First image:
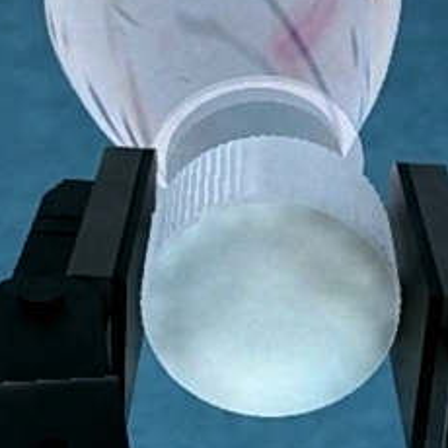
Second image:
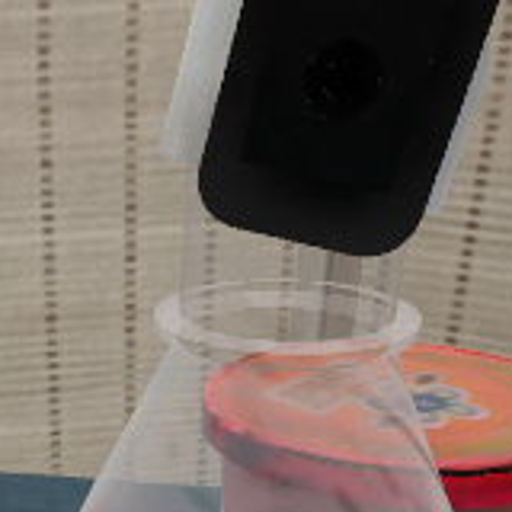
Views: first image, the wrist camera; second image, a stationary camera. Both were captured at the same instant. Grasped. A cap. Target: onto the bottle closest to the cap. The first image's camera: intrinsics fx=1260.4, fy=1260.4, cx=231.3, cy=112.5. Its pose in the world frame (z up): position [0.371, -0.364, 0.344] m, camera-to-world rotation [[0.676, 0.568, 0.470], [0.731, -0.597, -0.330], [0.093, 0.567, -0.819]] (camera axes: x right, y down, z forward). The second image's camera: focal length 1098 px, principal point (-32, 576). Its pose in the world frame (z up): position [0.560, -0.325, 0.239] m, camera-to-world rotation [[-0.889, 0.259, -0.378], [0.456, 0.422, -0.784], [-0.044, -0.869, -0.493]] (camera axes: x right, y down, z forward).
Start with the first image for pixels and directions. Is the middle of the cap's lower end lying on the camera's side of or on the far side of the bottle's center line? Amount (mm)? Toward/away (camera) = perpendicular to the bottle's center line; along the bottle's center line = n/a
0 mm

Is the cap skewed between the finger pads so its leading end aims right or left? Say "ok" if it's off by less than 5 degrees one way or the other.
ok

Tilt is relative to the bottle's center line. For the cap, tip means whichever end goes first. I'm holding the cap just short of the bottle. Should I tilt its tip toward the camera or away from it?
Toward the camera.
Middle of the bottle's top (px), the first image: (255, 174)
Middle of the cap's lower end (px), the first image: (269, 243)
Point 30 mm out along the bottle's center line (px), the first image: (280, 319)
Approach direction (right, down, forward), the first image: [-0.09, -0.57, 0.82]
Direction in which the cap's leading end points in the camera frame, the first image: [0.02, -0.40, 0.92]
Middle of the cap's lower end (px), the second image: (296, 180)
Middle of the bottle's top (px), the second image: (284, 309)
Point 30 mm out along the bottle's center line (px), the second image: (311, 40)
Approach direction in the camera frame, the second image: [0.04, 0.87, 0.49]
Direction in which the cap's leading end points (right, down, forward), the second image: [-0.18, 0.88, 0.44]
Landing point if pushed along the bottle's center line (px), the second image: (283, 309)
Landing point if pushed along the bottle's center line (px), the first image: (257, 175)
